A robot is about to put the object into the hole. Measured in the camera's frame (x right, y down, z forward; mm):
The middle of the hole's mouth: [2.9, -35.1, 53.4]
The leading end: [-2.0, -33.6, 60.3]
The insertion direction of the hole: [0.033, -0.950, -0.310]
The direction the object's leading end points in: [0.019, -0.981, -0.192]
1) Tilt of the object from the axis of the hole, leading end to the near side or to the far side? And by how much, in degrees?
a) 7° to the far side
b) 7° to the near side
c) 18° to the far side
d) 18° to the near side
a
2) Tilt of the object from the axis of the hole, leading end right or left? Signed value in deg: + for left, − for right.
1
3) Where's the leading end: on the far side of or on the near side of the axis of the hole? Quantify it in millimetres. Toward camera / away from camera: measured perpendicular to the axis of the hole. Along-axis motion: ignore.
far side, 6.1 mm
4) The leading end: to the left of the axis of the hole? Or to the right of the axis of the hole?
left
